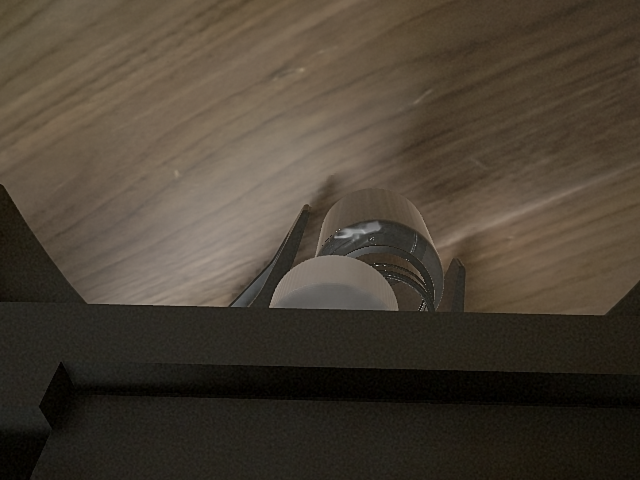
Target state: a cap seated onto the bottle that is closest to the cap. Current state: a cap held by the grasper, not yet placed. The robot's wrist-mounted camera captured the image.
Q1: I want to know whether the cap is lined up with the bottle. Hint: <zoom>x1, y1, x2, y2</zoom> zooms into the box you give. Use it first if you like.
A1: <zoom>150, 100, 510, 460</zoom>
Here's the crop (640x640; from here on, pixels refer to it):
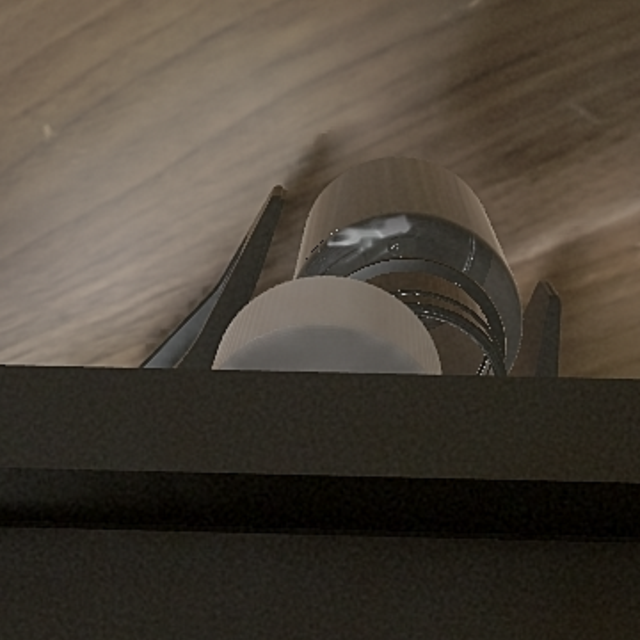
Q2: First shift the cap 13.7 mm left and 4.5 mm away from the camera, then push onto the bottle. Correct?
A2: Not yet. That move goes the wrong way. Move the cap 13.7 mm right and 4.5 mm away from the camera. Then push it straight on.
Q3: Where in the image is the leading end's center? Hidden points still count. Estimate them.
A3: [327, 380]
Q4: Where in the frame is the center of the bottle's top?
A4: [409, 396]
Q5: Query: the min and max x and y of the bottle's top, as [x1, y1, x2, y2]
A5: [311, 305, 509, 481]
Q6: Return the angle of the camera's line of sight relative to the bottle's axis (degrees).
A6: 28
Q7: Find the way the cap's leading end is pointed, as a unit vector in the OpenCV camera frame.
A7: [0.07, -0.34, 0.94]
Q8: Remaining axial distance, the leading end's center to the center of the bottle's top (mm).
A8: 3.2 mm
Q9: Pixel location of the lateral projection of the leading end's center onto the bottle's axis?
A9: [410, 405]
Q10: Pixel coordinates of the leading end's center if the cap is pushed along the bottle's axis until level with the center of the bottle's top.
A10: [328, 371]
